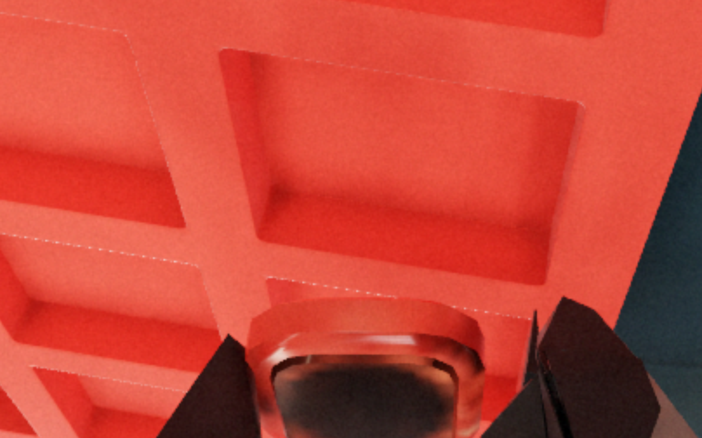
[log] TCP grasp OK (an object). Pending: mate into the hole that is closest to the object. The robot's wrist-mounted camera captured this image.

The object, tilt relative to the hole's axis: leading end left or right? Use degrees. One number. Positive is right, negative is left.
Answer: -8

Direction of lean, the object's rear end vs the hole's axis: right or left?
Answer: Right

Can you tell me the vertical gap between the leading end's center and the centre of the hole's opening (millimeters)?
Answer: 30.0

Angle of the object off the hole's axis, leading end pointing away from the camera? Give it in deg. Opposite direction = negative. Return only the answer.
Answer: 3

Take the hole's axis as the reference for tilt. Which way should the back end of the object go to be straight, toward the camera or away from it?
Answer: Away from the camera, by 3°.

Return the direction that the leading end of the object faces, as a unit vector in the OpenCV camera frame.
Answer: [0.02, -0.86, 0.51]

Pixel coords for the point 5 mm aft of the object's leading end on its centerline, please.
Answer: [368, 386]

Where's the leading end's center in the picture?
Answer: [369, 355]

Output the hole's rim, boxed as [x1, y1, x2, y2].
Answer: [217, 47, 598, 288]
